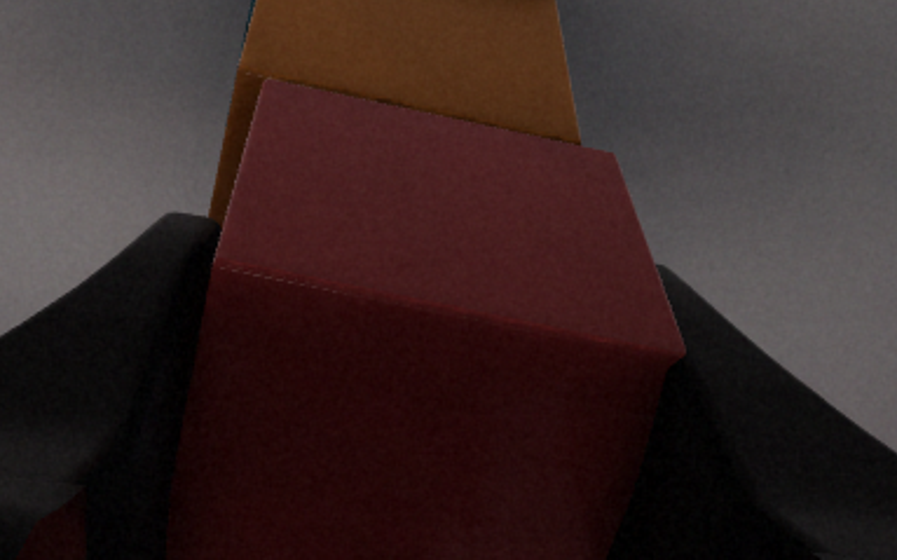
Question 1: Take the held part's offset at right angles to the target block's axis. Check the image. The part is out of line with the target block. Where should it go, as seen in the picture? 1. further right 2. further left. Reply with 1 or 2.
2
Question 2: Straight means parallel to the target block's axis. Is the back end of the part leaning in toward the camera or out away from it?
toward
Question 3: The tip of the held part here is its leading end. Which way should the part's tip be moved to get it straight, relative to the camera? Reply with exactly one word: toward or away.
toward
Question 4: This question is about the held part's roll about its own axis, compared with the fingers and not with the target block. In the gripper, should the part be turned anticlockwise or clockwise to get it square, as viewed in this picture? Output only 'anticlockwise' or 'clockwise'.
anticlockwise
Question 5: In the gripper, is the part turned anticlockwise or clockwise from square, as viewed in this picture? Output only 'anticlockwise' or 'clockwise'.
clockwise
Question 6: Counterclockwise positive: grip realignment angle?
+6.3°
